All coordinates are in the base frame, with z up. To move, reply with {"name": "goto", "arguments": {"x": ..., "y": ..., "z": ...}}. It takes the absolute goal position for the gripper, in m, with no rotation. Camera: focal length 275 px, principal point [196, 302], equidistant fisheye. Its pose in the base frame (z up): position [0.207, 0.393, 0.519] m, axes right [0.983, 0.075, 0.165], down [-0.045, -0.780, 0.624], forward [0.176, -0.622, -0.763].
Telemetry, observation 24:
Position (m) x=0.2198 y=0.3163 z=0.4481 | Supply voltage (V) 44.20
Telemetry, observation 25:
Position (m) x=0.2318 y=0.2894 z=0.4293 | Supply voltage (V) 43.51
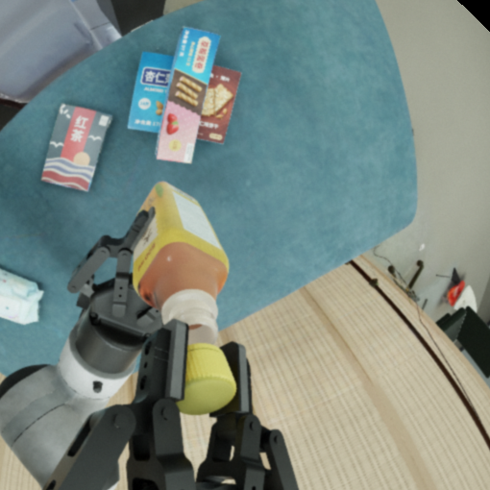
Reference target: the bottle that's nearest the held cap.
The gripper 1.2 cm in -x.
{"name": "goto", "arguments": {"x": 0.2198, "y": 0.2894, "z": 0.4293}}

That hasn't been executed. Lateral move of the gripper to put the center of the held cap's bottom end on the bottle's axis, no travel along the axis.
{"name": "goto", "arguments": {"x": 0.2345, "y": 0.2912, "z": 0.4293}}

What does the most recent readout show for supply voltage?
43.51 V
